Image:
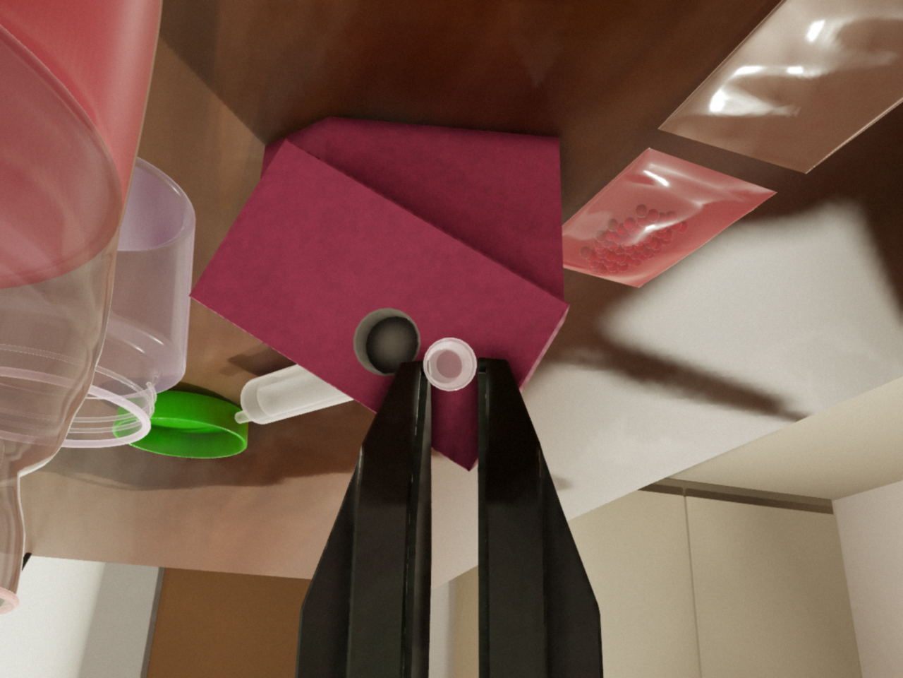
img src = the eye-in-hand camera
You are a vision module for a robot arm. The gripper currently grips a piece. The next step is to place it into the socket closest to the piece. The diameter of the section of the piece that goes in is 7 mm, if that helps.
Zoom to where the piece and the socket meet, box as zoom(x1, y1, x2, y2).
zoom(270, 170, 600, 500)
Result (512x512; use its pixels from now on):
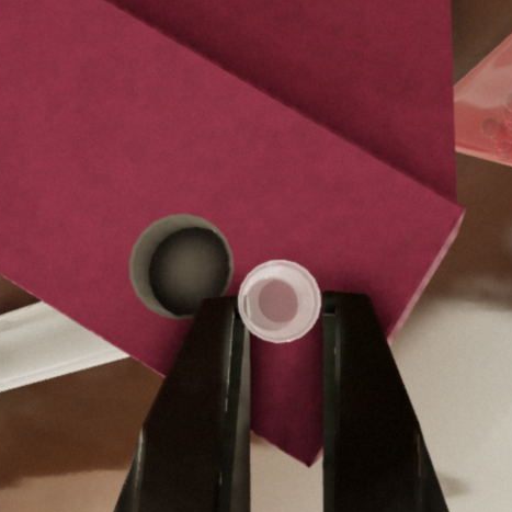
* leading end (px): [271, 304]
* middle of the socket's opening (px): [181, 266]
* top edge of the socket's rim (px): [181, 217]
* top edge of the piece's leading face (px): [271, 276]
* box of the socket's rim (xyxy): [133, 218, 229, 315]
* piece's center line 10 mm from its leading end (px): [277, 302]
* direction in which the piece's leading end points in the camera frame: [-0.07, 0.06, 1.00]
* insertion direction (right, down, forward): [0.10, 0.09, 0.99]
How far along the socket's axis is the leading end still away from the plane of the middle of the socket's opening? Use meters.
Hard to tell when looking along the axis: probably 0.0000 to 0.0080 m. A side view would help.
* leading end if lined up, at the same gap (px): [178, 265]
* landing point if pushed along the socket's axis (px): [272, 305]
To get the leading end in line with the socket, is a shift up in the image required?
yes
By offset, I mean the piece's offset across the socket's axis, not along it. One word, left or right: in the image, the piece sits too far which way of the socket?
right
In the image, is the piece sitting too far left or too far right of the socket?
Right
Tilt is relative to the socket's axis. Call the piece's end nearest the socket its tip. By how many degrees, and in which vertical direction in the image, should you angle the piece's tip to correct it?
2° down
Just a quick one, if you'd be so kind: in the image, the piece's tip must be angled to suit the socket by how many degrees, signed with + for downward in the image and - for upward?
+2°
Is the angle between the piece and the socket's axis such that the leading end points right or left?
left
